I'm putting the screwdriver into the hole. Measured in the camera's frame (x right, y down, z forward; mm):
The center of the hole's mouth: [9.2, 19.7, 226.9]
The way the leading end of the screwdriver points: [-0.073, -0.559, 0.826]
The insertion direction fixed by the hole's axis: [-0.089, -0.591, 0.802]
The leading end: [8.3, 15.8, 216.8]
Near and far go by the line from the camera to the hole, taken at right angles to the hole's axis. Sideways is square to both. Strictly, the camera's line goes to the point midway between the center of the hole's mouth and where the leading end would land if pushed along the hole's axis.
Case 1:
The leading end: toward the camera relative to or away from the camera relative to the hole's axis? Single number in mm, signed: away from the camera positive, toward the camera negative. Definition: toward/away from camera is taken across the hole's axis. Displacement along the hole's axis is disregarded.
-9.2

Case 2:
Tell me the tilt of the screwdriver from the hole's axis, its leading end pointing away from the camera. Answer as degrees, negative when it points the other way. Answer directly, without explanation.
2

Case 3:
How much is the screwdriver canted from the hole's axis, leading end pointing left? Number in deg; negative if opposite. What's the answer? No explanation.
-1
